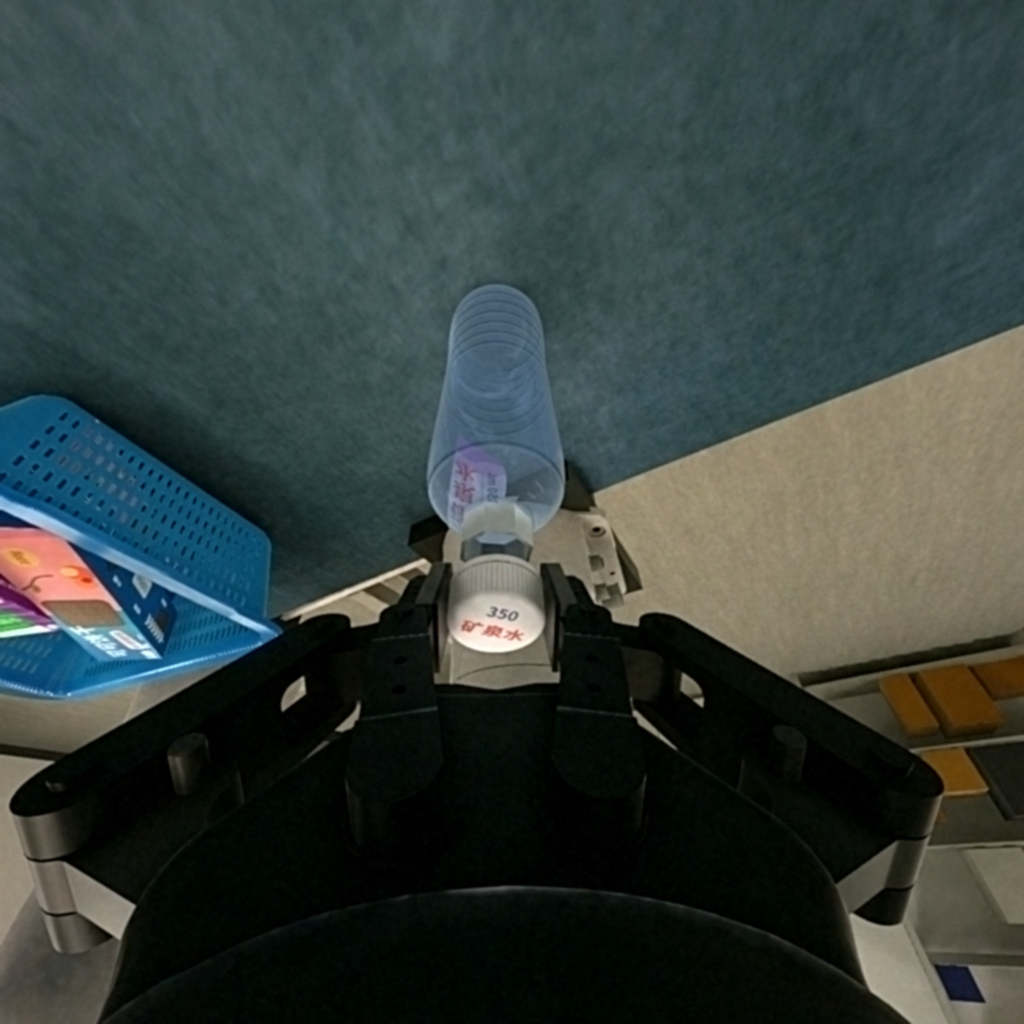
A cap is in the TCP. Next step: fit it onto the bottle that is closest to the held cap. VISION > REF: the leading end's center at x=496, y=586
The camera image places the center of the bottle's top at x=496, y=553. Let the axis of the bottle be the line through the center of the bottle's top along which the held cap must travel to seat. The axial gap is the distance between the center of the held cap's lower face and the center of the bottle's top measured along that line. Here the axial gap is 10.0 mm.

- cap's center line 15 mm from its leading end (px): x=496, y=621
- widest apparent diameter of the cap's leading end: 92 px
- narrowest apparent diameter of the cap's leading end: 61 px
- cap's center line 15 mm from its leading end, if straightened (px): x=496, y=625
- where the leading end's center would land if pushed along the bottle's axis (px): x=496, y=563
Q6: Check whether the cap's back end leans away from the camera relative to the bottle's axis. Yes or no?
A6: no
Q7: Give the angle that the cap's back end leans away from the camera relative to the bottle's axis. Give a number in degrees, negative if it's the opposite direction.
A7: -10.3
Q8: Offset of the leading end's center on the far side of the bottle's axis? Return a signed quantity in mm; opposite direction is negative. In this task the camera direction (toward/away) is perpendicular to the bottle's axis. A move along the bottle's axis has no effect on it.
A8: 6.6
